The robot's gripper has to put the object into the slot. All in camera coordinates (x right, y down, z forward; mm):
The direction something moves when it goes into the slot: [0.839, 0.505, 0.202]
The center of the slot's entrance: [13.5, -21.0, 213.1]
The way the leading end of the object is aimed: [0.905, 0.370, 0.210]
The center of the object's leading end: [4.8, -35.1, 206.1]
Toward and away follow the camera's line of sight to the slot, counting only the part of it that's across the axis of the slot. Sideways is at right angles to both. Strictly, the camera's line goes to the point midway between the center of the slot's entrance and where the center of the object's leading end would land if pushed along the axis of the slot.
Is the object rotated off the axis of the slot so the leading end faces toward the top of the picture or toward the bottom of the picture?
up

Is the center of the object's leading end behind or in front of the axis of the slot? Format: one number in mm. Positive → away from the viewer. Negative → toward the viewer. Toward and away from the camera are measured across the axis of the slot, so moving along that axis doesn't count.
-2.7

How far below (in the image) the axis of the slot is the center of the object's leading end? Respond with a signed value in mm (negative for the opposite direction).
-8.1
